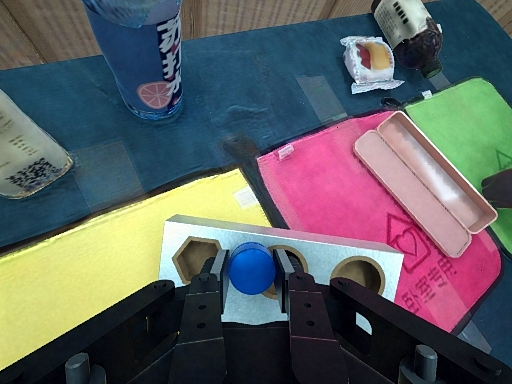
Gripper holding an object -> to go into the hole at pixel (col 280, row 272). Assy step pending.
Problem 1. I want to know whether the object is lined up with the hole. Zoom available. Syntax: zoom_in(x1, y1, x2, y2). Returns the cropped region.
zoom_in(190, 190, 380, 380)
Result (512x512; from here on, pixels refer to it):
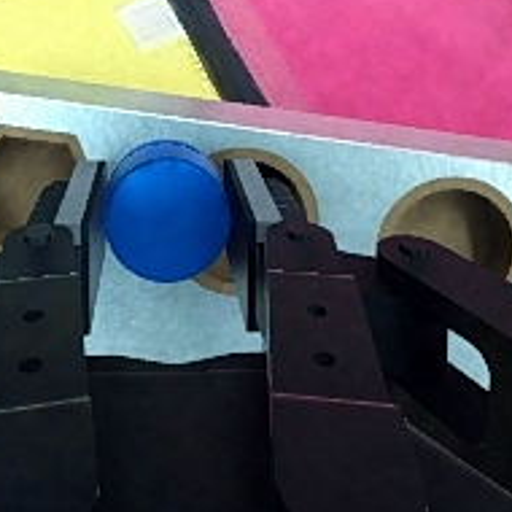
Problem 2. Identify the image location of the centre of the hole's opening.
(242, 223)
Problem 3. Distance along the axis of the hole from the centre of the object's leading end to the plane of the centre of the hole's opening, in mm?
4.9 mm
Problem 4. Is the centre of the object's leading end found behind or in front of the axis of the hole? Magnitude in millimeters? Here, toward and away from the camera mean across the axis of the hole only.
12.3 mm in front
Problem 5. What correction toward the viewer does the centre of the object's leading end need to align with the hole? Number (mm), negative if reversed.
-12.3
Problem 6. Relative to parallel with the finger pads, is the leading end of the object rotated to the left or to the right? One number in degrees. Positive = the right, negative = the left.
0
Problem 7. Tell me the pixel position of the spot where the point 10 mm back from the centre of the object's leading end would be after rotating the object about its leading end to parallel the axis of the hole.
(165, 214)
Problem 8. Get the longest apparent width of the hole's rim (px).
129
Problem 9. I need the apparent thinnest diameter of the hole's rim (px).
124
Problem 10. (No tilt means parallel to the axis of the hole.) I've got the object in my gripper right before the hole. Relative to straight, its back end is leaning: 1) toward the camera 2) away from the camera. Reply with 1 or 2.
1
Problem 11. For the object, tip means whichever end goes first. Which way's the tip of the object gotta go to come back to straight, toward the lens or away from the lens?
Toward
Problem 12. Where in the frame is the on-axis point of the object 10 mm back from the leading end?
(166, 211)
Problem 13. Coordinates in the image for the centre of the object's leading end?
(165, 196)
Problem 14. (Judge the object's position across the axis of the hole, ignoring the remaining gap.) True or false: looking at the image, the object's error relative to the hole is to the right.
False
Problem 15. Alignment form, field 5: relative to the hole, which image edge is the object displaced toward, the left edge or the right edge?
Left edge
